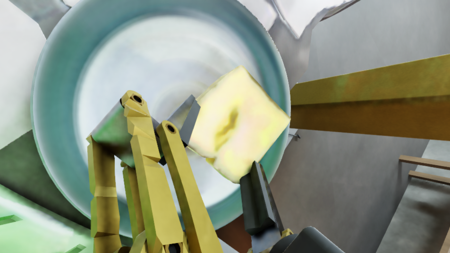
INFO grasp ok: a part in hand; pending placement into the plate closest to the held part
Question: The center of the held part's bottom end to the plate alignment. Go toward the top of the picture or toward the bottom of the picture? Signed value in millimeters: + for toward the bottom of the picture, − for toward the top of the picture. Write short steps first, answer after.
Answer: Leading end at (229,124), plate at (203,125)
Gap along the axis ≈ 23.4 mm
Pushed straight in, it lands at (219,123)
Its miss has a component of 3.9 px toward the top of the picture
Scale that way ≈ 0.93 px/mm
Offset = 3.9 / 0.93 = 4.2 mm
Answer: +4.2
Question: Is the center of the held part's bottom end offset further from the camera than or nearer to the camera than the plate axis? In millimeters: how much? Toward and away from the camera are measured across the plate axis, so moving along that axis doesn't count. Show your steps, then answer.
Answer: Leading end at (229,124), plate at (203,125)
Gap along the axis ≈ 23.4 mm
Pushed straight in, it lands at (219,123)
Its miss has a component of 15.3 px further from the camera
Scale that way ≈ 0.87 px/mm
Offset = 15.3 / 0.87 = 17.6 mm
Answer: 17.6 mm further
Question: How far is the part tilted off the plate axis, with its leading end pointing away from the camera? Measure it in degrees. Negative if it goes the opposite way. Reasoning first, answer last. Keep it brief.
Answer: If it were straight, the part would be seen about 27° from end-on
It's seen about 24° from end-on
Its tail end leans 27 - 24 = 3° nearer to the camera, so its leading end points further from the camera
Answer: +3
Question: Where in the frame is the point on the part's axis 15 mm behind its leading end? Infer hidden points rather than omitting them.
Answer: (235,125)
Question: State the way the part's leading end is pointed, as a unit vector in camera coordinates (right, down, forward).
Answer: [-0.38, -0.10, 0.92]
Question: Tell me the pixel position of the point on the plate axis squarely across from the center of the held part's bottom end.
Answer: (212,127)
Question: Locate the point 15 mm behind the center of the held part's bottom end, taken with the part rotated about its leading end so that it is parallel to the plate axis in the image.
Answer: (236,125)
